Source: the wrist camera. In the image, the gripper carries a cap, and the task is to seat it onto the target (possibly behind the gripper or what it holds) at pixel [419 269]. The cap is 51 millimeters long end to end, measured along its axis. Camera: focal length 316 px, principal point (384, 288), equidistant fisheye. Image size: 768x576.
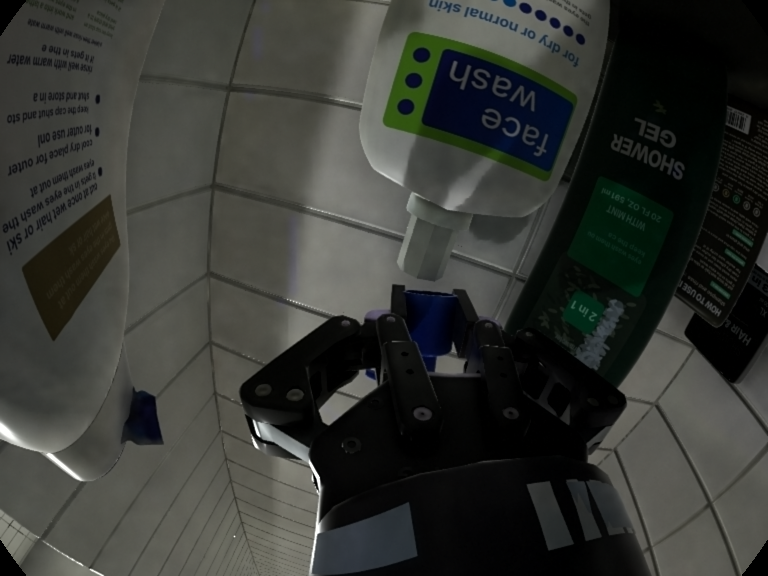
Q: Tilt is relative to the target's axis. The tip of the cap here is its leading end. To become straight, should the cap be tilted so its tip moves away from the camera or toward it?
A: It should be tilted so its tip moves toward the camera.
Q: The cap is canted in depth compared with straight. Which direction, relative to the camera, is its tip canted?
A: Away from the camera
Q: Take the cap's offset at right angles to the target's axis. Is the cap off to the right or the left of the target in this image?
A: The right
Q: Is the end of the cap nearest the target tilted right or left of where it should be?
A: left
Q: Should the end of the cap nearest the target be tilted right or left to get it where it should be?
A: right
